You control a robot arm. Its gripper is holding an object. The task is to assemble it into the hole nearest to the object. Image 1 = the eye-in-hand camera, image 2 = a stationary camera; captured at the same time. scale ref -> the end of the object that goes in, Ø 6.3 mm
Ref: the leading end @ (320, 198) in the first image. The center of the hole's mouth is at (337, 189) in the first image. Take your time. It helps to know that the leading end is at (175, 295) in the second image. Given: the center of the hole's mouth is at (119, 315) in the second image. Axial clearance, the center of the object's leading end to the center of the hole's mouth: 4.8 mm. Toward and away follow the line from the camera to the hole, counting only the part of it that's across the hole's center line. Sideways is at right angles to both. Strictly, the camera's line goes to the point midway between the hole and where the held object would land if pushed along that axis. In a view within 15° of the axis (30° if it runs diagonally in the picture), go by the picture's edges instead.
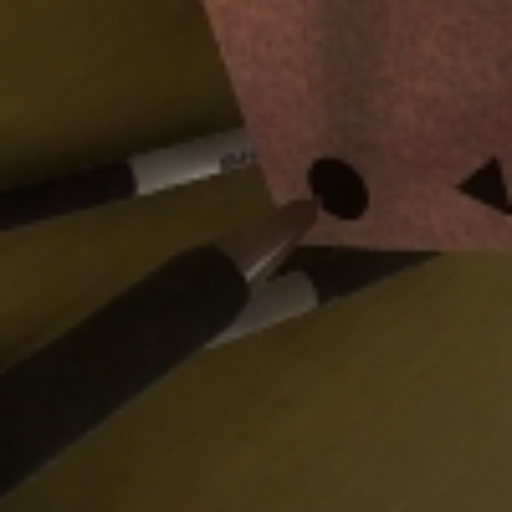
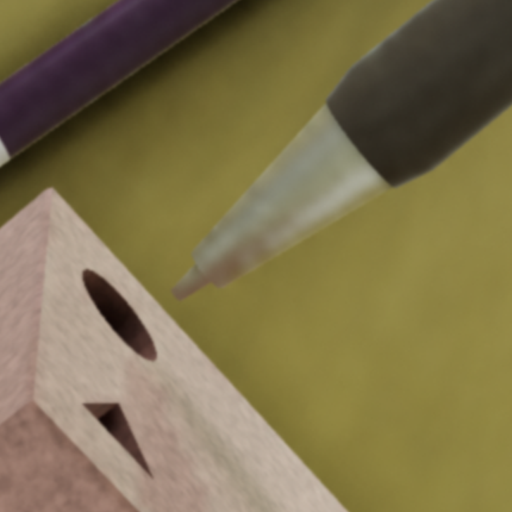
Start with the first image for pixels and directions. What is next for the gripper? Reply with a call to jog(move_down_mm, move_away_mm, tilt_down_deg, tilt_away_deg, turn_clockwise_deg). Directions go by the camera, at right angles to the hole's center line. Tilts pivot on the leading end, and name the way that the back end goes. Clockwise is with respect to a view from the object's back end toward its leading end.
jog(0.4, 1.8, 0, -1, 0)
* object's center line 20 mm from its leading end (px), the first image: (210, 284)
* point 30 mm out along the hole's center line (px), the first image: (174, 315)
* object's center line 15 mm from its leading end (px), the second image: (323, 173)
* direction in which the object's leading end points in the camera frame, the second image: [-0.73, 0.58, 0.37]
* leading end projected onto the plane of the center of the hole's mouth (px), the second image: (129, 332)
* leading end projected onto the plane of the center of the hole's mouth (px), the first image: (343, 180)
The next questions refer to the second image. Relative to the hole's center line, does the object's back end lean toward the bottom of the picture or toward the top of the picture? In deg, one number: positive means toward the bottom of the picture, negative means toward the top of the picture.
-1
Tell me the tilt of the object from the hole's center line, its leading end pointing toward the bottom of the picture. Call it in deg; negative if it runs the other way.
+1
